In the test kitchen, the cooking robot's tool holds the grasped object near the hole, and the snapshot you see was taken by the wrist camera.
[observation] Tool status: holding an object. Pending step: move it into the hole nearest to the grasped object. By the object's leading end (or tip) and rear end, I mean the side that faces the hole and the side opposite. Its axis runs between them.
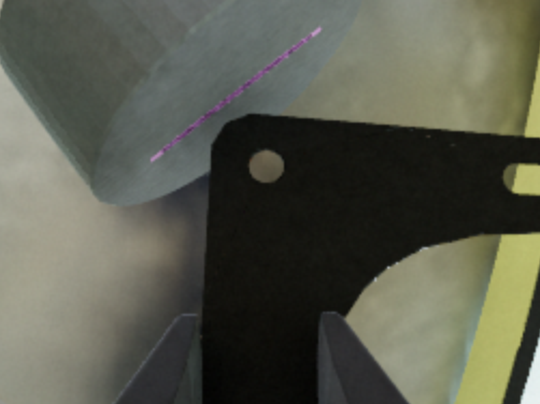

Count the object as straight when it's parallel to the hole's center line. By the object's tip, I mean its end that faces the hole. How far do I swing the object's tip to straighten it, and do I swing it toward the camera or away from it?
2°, toward the camera
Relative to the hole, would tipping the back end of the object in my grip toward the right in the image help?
No
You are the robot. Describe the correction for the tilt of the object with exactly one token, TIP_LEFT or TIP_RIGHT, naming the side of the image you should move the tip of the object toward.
TIP_RIGHT
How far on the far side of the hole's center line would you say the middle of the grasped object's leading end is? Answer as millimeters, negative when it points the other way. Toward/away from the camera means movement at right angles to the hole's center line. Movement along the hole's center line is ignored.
0.2
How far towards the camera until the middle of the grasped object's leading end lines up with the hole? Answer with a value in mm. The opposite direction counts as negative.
0.2
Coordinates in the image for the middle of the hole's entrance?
(238, 91)
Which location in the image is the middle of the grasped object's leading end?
(225, 123)
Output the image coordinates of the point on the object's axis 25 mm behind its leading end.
(317, 219)
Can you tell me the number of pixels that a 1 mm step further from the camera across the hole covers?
1.7
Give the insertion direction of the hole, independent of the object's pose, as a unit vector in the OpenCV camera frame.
[-0.64, -0.72, 0.28]
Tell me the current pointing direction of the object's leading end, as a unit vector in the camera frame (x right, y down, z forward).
[-0.66, -0.69, 0.31]
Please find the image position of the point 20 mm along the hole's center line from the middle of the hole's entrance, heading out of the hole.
(308, 169)
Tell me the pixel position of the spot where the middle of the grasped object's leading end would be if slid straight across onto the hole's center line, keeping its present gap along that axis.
(248, 102)
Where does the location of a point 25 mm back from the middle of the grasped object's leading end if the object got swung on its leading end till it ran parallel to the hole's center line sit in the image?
(313, 223)
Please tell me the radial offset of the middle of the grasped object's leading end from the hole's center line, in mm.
5.8 mm
